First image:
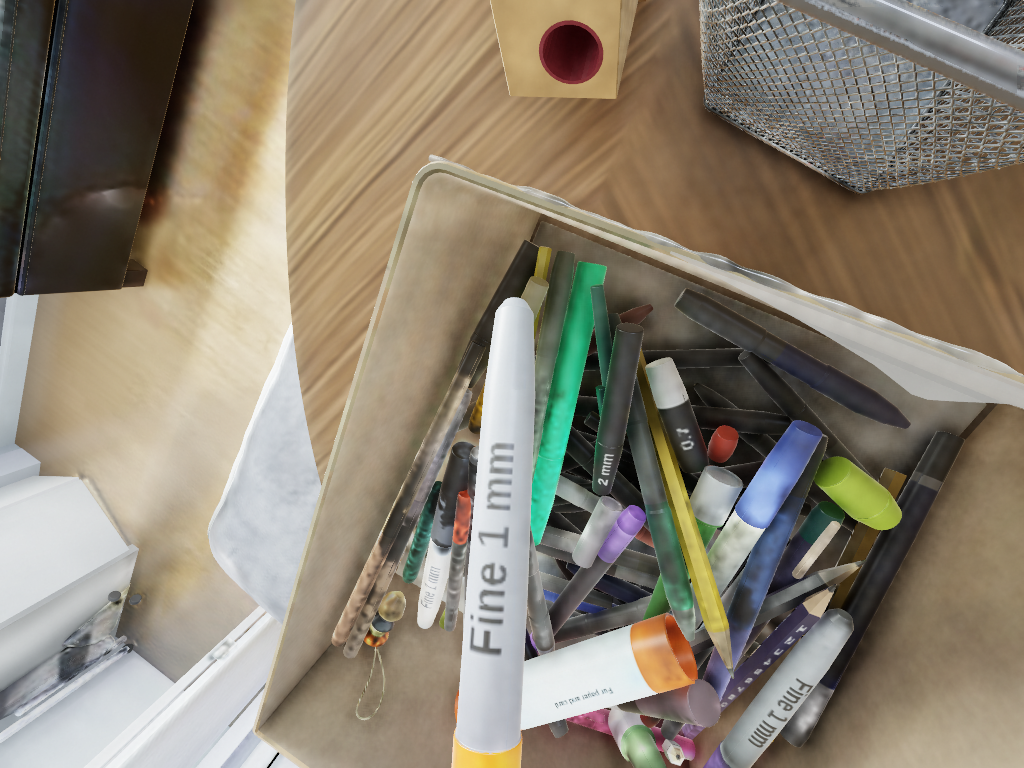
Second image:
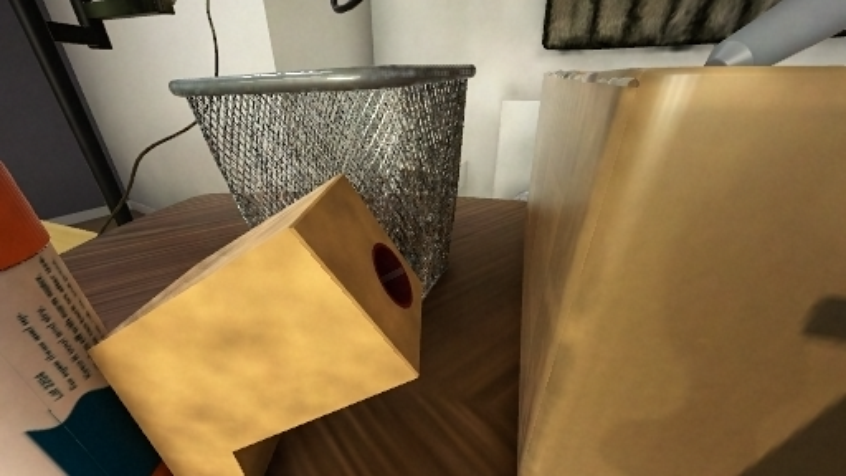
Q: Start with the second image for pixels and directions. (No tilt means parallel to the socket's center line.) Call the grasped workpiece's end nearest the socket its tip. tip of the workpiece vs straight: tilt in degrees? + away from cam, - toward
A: -9.5°
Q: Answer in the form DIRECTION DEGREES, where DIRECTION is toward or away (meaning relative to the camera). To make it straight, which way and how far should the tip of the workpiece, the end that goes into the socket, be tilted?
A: away 9.5
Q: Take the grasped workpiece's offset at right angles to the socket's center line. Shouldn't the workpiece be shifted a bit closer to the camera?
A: Yes
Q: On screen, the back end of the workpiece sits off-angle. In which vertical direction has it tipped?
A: Up
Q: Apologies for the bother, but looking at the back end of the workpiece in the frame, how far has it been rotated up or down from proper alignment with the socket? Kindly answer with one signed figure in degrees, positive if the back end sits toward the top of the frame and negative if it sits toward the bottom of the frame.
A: +2.6°
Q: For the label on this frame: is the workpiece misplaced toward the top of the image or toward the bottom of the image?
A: Top
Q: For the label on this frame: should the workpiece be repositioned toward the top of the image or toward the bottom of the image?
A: Bottom
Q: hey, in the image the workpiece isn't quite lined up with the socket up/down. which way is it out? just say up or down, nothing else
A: up
